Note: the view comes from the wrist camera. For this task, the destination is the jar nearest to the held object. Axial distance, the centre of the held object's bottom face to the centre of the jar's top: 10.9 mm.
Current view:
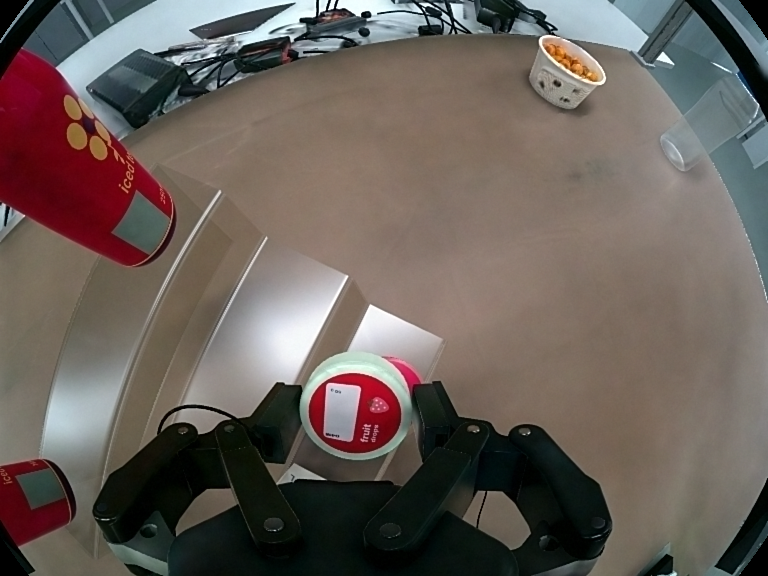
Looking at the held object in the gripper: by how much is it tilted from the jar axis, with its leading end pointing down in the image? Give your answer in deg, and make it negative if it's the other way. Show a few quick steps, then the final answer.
Leading end at (357,400)
10 mm back along its center line: (356,409)
If it were straight, that would be at (356,403)
The difference has a component of 6.1 px down in the image
At about 1.95 px/mm, that's 6.1 / 1.95 = 3.1 mm
Its back end leans asin(3.1 / 10) = 18° that way, so its leading end points up in the image
Answer: -18

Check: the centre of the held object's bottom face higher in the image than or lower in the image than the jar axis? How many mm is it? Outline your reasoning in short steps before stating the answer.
Leading end at (357,400), jar at (387,401)
Gap along the axis ≈ 10.9 mm
Pushed straight on, it lands at (357,398)
Its miss has a component of 3.1 px up in the image
Scale that way ≈ 1.74 px/mm
Offset = 3.1 / 1.74 = 1.8 mm
Answer: higher, 1.8 mm

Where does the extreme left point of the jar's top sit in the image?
(344,401)

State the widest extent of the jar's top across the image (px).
84 px

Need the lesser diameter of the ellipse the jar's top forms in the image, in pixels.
81 px

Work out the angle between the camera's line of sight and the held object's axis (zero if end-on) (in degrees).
26°

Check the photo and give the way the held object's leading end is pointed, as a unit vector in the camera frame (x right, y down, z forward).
[-0.02, -0.09, 1.00]
